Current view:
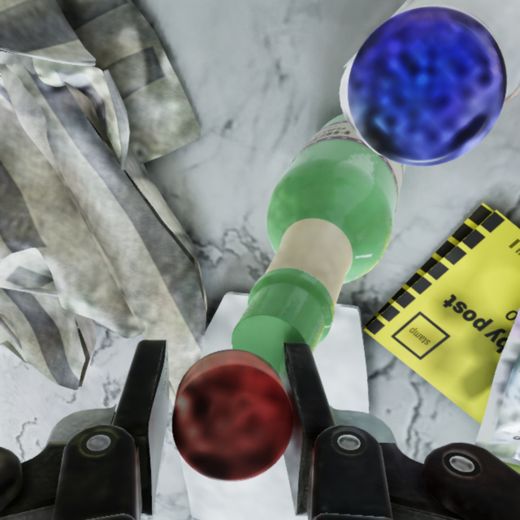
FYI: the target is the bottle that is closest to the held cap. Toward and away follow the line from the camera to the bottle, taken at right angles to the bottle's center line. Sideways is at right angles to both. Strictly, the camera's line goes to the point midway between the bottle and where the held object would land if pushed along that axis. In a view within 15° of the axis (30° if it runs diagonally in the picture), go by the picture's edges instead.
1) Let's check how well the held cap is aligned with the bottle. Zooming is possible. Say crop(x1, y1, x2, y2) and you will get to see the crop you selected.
crop(140, 240, 410, 510)
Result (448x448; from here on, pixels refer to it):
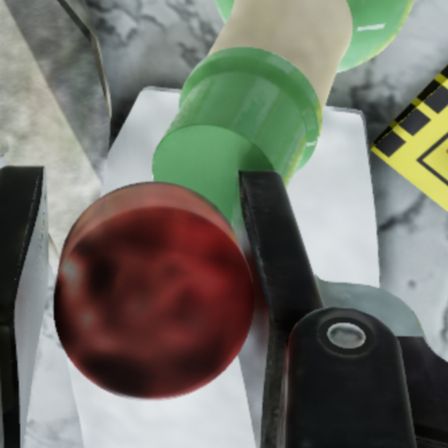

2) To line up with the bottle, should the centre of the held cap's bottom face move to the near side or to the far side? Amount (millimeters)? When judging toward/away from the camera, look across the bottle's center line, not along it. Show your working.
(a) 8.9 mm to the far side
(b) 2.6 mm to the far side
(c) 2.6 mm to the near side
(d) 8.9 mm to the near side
Leading end at [151, 270], bottle at [214, 182]
Gap along the axis ≈ 25.1 mm
Pushed straight on, it lands at [211, 166]
Its miss has a component of 12.9 px to the near side
Scale that way ≈ 4.99 px/mm
Offset = 12.9 / 4.99 = 2.6 mm
=> b

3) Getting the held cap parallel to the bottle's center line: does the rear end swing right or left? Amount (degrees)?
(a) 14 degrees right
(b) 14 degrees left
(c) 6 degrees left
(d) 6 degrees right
b

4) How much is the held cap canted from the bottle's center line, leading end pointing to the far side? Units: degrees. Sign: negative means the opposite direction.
30

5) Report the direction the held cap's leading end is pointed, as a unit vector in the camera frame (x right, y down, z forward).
[-0.11, -0.12, 0.99]
